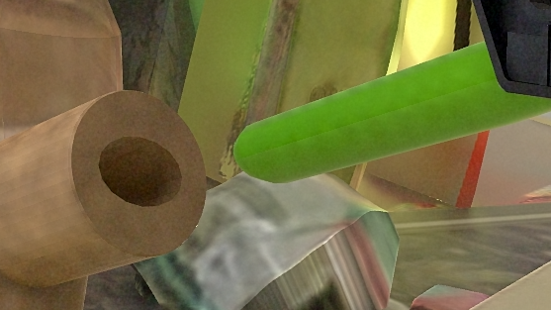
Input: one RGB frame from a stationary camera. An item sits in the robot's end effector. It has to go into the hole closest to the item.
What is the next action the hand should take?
Swing the item's back end 5.5° to the near side, pivoting on its leading end. Shift the item 4.3 mm toward the top of the picture and 5.6 mm to the near side. Then push it straight in.
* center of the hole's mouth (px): [141, 171]
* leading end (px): [257, 156]
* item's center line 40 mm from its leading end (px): [450, 97]
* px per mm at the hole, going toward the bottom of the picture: 5.6
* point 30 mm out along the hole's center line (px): [248, 132]
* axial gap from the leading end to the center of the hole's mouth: 24.1 mm
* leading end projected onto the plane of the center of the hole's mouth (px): [171, 186]
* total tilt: 5.6°
